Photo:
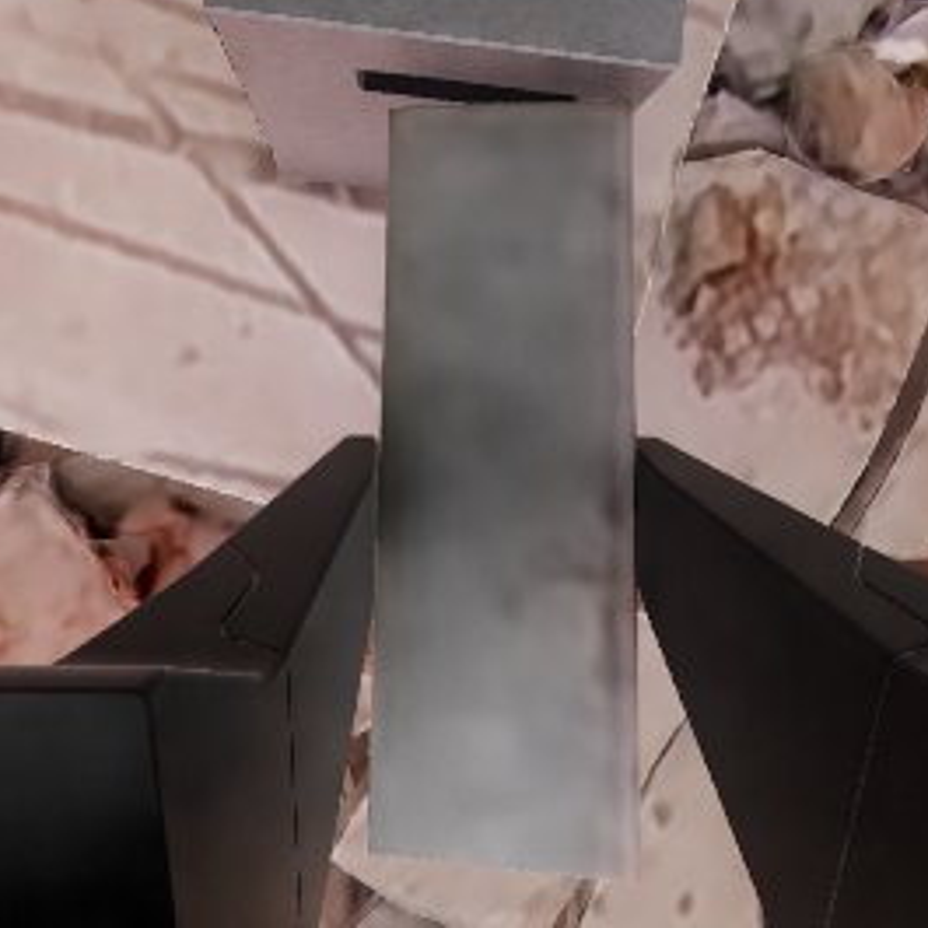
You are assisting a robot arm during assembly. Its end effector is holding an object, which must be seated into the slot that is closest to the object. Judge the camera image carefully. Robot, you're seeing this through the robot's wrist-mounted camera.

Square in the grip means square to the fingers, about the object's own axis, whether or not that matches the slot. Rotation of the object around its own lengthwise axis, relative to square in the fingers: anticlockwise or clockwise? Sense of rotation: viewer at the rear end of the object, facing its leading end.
Anticlockwise

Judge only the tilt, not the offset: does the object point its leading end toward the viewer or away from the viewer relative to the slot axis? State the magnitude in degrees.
6° toward

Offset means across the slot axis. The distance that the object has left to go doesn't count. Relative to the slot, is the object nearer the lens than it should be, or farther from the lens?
Nearer

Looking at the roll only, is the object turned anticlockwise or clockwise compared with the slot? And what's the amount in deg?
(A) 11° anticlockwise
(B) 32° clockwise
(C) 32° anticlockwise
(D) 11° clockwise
A

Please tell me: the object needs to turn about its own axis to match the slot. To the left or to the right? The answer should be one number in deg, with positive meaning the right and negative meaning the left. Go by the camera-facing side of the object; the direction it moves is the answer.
11

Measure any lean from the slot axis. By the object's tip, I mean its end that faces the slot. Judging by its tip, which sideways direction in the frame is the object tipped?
Left

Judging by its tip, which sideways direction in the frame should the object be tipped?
Right
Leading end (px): (509, 106)
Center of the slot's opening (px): (471, 93)
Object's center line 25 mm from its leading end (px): (508, 297)
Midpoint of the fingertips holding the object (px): (482, 472)
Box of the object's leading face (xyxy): [389, 95, 632, 115]
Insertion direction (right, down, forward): [0.12, -0.99, 0.10]
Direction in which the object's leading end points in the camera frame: [0.01, -1.00, 0.00]
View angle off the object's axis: 77°
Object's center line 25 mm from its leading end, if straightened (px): (488, 295)
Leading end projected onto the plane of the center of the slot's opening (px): (511, 85)
